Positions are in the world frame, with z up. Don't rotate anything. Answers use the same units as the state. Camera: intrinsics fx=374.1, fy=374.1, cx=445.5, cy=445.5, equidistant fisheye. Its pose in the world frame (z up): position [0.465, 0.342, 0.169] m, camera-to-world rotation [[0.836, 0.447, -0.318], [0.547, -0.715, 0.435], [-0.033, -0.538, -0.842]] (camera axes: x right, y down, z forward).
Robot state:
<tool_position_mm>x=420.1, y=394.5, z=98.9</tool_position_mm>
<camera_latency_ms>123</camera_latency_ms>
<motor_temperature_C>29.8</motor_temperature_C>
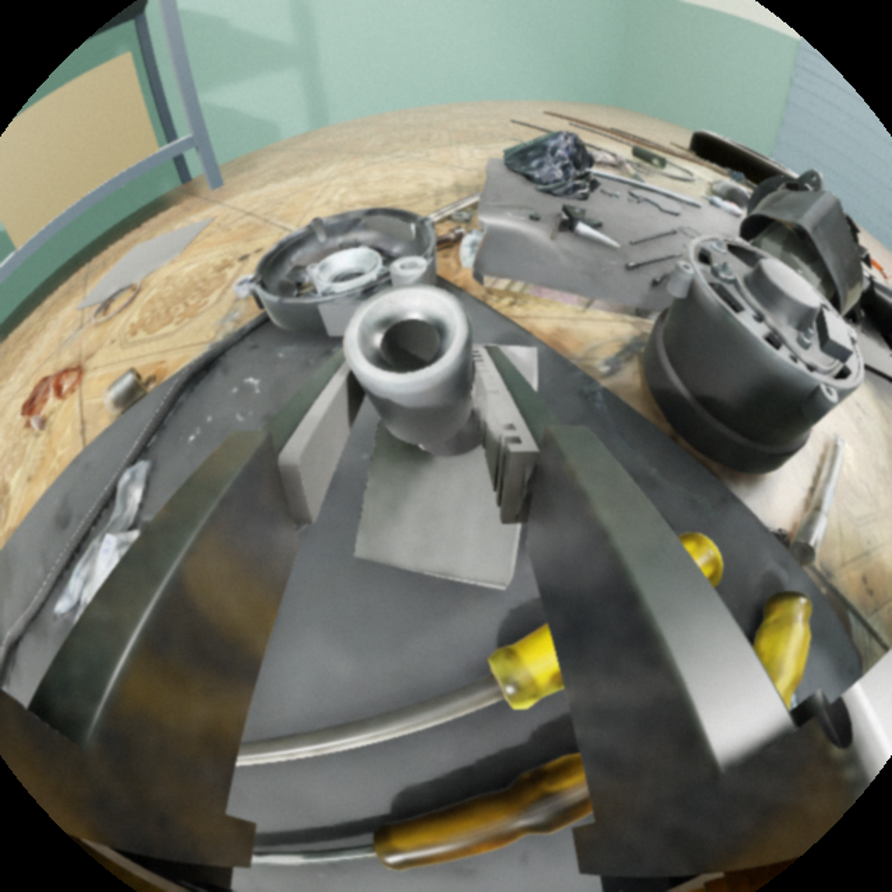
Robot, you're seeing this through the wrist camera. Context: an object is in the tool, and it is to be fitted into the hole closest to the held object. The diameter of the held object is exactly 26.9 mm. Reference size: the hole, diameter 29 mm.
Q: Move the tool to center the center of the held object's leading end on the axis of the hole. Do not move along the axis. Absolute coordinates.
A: x=424.8, y=396.9, z=99.8
